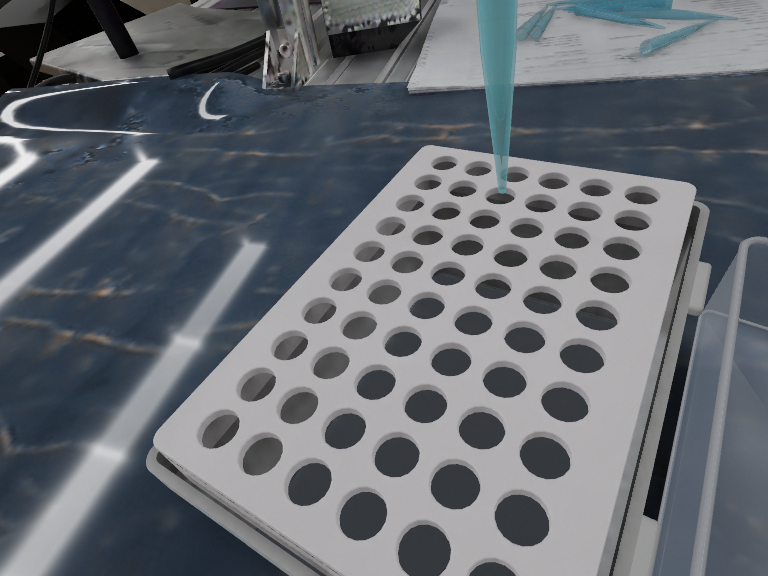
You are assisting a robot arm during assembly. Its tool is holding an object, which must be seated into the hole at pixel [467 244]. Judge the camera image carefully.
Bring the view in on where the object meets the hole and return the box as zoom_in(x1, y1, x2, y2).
zoom_in(310, 40, 600, 330)
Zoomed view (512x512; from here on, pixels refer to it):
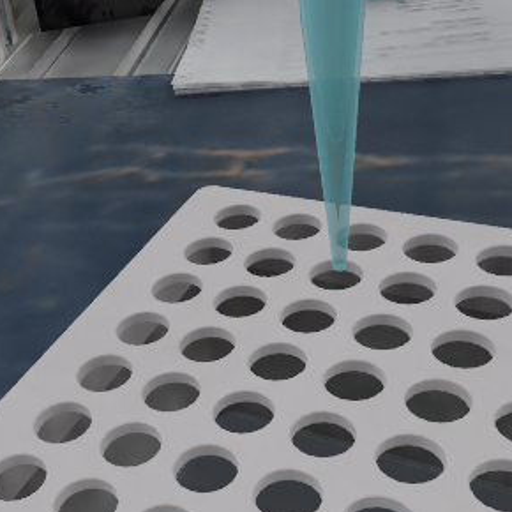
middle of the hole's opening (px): (277, 360)
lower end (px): (339, 267)
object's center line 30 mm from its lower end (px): (333, 25)
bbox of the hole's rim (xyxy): [248, 342, 307, 379]
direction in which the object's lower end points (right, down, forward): [0.21, 0.65, 0.73]
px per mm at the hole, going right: 7.6
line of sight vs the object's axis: 51.8°
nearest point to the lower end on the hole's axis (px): (274, 288)
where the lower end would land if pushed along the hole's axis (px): (337, 339)

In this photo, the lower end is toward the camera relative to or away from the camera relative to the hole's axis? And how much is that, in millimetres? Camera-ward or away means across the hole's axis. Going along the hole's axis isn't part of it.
away, 4.0 mm

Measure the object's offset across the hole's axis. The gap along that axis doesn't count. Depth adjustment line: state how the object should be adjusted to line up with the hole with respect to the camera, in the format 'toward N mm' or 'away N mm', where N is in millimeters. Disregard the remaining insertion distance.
toward 4.0 mm

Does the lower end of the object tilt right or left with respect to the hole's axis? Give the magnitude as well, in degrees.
right, 2.5°

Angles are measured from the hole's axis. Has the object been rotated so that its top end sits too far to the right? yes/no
no

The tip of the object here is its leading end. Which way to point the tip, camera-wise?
Toward the camera.
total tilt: 4.6°
